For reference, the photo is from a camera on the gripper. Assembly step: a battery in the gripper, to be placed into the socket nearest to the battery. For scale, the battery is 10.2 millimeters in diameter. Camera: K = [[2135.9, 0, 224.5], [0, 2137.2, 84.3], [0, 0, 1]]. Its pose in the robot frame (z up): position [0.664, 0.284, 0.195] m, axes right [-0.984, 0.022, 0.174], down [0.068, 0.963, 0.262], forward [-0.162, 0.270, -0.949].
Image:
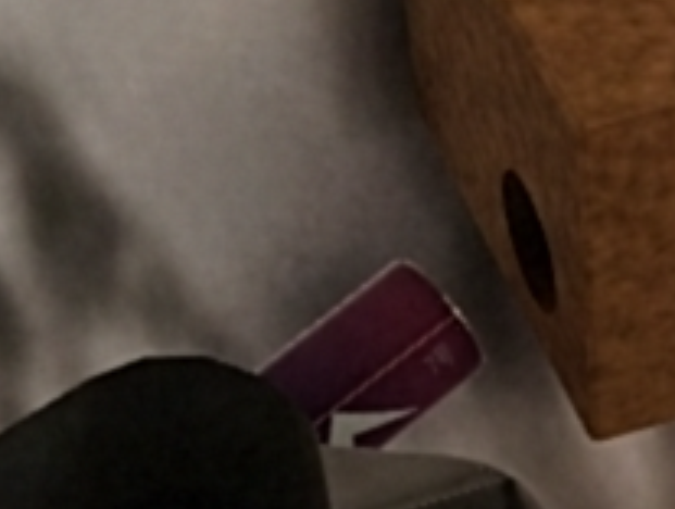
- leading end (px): (447, 307)
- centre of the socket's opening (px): (528, 242)
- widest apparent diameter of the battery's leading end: 137 px
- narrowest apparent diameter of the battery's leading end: 21 px
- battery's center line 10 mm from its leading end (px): (343, 390)
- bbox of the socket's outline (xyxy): [502, 169, 556, 316]
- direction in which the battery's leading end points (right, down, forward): [0.79, -0.60, 0.14]
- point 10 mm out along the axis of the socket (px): (395, 279)
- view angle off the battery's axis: 81 degrees
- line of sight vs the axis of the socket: 77 degrees
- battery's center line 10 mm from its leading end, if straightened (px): (319, 343)
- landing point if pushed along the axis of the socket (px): (517, 287)
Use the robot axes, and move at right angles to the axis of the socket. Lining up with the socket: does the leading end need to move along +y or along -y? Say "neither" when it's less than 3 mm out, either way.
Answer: -y
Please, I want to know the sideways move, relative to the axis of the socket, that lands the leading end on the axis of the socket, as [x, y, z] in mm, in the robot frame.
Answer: [1.2, -5.9, 6.3]
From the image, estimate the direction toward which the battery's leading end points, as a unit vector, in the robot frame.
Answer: [-0.84, -0.53, -0.15]
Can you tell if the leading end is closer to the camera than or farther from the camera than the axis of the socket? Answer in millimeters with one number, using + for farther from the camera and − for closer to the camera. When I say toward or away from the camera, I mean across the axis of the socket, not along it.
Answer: 8.2
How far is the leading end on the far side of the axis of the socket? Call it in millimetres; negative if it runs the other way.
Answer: 8.2
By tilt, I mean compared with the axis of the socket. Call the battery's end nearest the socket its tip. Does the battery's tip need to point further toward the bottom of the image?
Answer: Yes
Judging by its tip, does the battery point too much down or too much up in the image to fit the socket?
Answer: up
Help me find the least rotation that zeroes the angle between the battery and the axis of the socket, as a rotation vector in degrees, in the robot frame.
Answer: [-2, 9, -20]
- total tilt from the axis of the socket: 22 degrees
